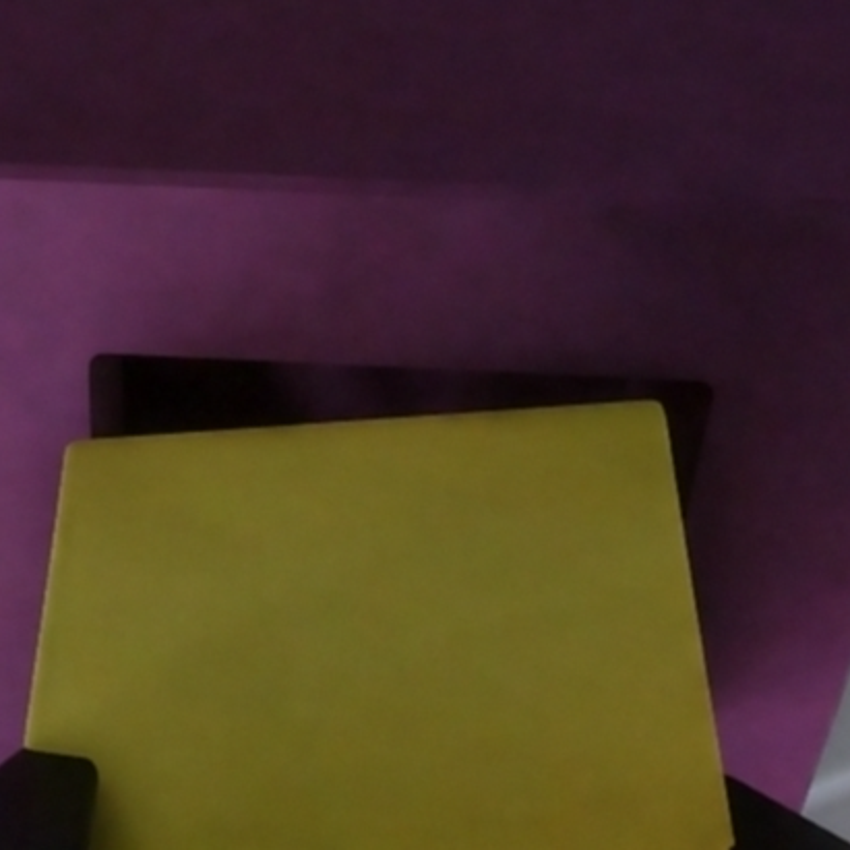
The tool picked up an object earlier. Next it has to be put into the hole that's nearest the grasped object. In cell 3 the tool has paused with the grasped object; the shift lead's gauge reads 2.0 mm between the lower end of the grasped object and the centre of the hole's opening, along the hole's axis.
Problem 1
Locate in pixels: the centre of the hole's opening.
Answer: [382, 576]
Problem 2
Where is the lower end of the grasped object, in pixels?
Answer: [395, 600]
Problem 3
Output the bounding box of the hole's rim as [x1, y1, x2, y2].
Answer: [87, 352, 725, 764]
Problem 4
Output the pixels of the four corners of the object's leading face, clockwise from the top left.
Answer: [64, 436], [673, 392], [681, 743], [172, 765]
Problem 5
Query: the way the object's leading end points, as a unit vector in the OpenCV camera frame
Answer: [0.06, -0.67, 0.74]
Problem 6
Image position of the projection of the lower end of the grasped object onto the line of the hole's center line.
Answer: [383, 601]
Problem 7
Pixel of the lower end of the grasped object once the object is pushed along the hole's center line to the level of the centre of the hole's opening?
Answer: [394, 575]
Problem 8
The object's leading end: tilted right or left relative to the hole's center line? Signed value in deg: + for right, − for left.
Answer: 0
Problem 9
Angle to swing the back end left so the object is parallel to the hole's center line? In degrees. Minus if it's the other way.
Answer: 0
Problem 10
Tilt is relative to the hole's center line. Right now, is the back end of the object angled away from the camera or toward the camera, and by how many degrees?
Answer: Away from the camera, 3 degrees
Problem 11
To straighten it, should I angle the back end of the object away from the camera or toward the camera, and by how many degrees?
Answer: Toward the camera, 3 degrees
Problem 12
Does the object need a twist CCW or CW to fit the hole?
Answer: It needs a 10° twist CW.
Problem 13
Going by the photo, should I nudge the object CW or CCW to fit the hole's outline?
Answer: Nudge it 10° CW.
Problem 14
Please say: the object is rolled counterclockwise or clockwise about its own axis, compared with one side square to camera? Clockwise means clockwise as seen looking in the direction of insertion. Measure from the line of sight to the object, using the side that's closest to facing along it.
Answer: counterclockwise
